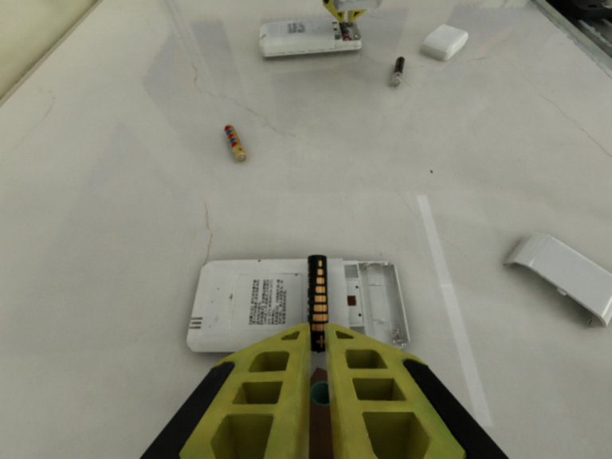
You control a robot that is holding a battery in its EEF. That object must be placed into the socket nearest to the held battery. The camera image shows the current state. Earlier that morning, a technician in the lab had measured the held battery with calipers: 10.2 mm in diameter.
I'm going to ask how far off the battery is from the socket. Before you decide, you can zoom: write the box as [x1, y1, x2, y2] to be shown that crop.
[230, 260, 390, 420]
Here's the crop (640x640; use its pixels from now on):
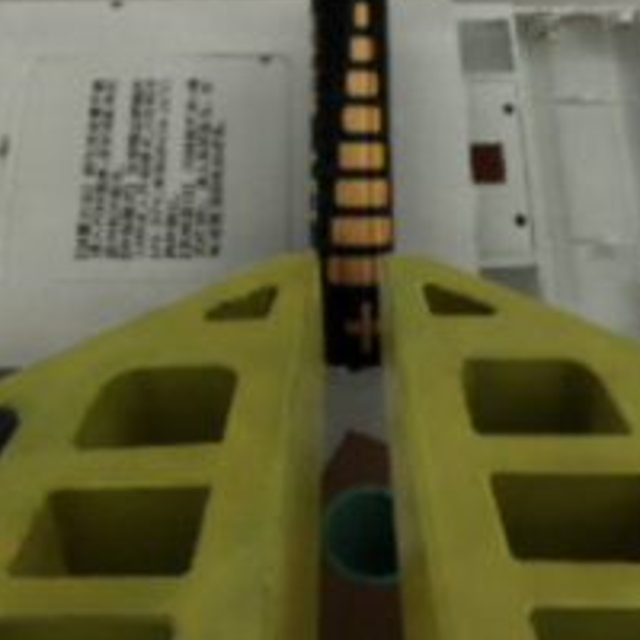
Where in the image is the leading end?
(353, 369)
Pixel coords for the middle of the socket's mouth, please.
(374, 531)
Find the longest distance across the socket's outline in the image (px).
95 px
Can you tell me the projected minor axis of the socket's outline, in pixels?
82 px
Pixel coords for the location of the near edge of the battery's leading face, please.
(353, 381)
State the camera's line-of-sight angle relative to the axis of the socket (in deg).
46°
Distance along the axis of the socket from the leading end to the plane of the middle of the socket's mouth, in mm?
20.6 mm
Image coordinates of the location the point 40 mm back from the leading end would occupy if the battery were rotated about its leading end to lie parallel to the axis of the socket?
(347, 31)
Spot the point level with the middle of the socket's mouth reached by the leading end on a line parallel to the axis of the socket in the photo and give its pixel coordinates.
(356, 532)
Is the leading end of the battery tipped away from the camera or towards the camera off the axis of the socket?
Towards
